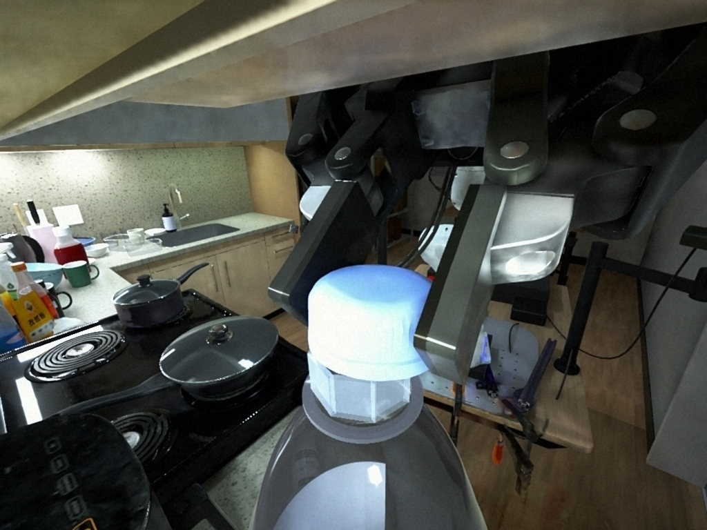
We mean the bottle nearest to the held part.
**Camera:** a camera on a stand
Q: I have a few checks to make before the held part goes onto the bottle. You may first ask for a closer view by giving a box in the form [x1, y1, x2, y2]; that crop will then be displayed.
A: [270, 230, 490, 450]
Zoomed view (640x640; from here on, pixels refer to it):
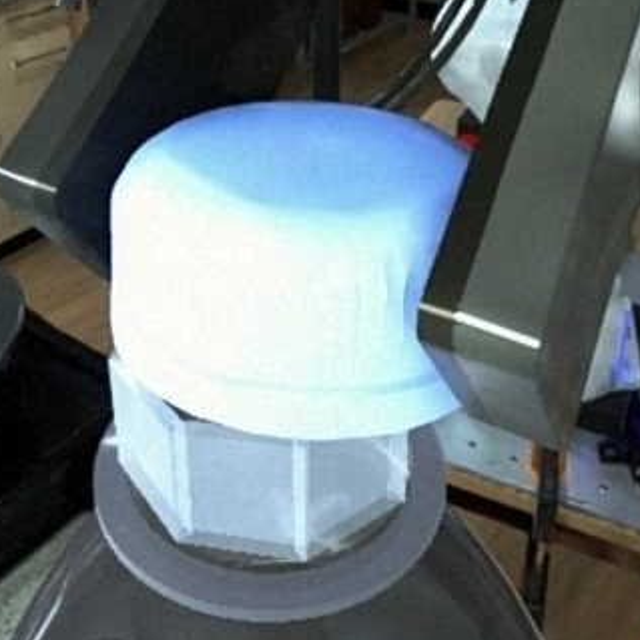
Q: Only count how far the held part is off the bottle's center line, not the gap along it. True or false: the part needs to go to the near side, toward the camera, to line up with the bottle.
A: False
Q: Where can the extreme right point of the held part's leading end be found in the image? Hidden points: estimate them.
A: [497, 322]
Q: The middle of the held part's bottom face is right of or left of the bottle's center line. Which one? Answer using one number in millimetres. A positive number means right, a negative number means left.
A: 3
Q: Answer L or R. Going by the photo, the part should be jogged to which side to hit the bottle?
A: L
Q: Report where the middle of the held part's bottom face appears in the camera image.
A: [304, 315]
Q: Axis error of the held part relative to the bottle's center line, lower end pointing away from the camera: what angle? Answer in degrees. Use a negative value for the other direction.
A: -3
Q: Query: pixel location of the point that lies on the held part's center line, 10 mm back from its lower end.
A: [310, 206]
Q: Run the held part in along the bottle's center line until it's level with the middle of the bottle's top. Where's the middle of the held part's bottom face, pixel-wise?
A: [304, 345]
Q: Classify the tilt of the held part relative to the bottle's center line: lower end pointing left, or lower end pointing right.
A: Left
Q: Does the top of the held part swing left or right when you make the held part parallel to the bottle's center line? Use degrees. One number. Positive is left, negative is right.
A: 3
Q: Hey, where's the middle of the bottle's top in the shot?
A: [265, 337]
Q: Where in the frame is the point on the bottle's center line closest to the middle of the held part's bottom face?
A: [264, 307]
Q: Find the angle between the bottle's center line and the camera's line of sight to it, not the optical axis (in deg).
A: 54
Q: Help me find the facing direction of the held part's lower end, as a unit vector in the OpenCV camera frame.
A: [-0.02, 0.95, 0.32]
